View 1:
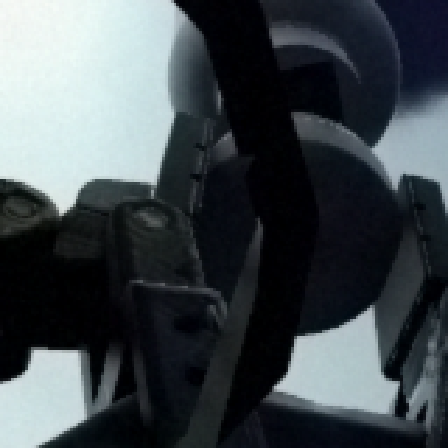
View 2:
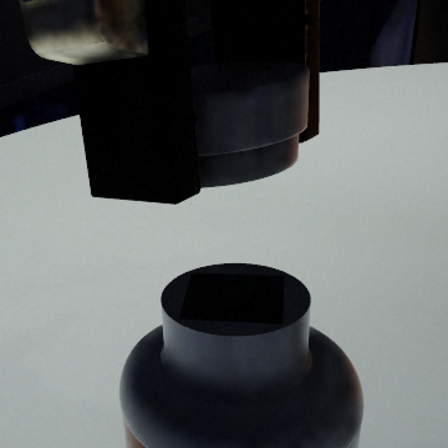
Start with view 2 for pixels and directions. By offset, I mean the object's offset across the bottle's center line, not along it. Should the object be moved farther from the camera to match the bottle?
No
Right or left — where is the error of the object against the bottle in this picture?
Left
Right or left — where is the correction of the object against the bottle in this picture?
Right
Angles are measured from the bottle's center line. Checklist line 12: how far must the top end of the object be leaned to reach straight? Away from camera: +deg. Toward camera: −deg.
-3°
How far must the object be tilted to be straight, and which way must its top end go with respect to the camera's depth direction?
3 degrees, top end toward the camera
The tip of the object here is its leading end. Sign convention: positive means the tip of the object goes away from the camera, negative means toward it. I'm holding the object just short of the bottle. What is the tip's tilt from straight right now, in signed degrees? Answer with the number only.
-3
